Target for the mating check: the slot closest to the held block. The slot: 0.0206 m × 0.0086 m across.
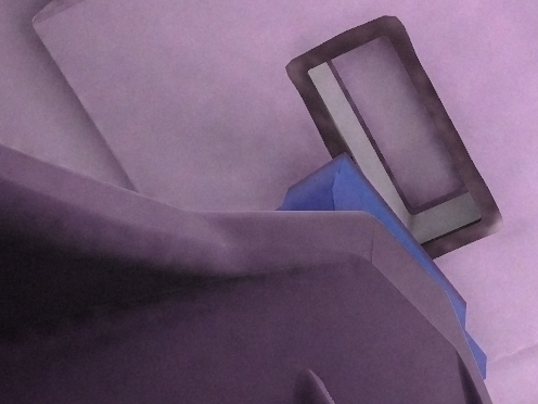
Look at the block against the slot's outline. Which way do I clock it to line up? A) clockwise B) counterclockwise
A
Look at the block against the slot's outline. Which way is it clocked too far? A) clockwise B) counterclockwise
B
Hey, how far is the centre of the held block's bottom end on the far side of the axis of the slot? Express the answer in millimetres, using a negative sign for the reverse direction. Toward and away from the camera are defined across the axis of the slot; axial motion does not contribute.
7
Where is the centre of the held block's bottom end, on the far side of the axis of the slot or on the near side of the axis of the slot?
Far side
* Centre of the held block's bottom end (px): (379, 246)
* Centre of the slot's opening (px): (396, 147)
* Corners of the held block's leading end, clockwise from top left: (287, 188), (345, 150), (467, 303), (410, 336)
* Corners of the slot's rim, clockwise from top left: (303, 71), (387, 32), (485, 220), (405, 254)
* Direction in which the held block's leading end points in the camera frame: [0.04, -0.44, 0.90]
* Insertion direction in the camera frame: [0.03, -0.43, 0.90]
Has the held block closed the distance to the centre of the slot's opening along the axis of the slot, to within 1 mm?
No
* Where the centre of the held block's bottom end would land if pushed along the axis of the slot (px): (385, 215)
